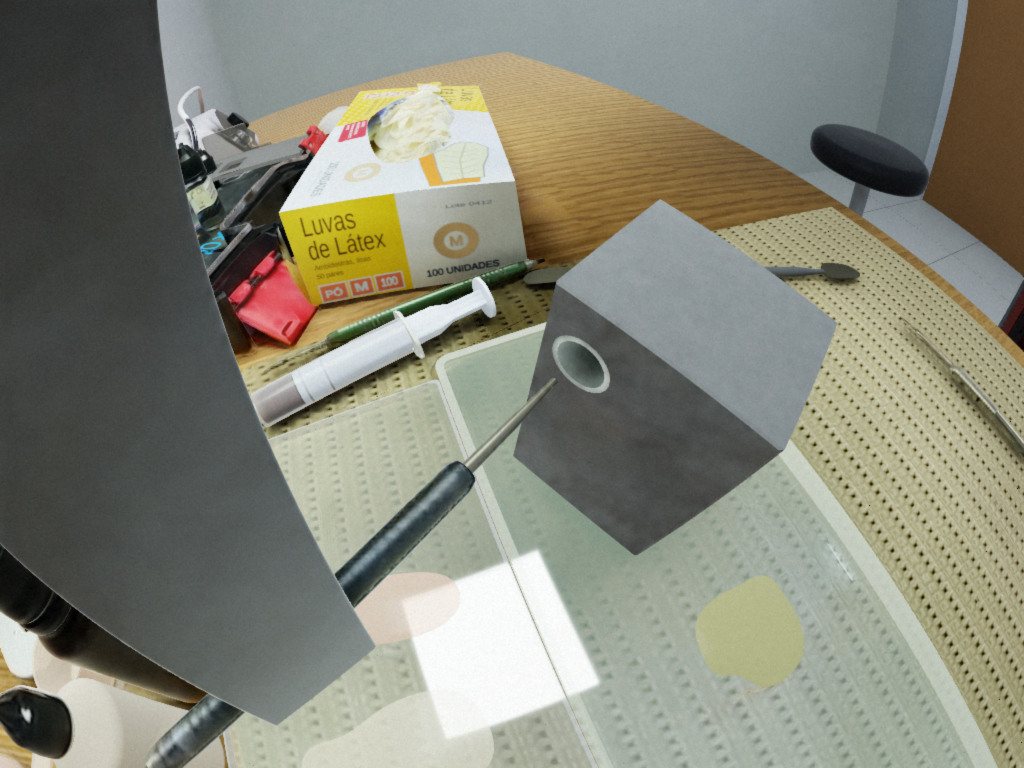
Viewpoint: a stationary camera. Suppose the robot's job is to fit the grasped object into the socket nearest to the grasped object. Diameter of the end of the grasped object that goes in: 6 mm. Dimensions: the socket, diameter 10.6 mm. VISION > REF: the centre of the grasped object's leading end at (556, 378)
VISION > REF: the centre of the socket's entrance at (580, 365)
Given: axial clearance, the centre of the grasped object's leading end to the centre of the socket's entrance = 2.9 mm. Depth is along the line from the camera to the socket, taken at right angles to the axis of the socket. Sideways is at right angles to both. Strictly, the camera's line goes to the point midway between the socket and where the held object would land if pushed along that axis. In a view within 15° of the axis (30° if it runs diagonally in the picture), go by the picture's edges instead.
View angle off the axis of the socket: 55.8°
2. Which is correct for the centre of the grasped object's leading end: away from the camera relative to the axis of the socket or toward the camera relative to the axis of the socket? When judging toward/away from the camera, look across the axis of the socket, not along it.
Away
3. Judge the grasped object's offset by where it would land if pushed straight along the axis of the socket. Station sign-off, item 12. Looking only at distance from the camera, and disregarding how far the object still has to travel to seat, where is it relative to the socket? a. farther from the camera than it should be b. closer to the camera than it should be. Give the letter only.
a
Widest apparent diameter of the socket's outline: 58 px
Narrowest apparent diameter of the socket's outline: 32 px
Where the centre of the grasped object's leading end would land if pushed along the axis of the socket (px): (566, 369)
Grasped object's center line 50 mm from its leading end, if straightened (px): (351, 576)
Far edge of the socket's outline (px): (569, 376)
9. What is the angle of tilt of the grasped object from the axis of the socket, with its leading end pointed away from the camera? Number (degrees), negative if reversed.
-0.7
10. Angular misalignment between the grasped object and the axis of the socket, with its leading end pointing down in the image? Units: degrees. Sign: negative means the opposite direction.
-0.6
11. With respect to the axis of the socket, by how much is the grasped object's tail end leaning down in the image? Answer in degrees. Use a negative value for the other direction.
0.6
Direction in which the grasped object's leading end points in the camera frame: [0.65, -0.62, 0.44]
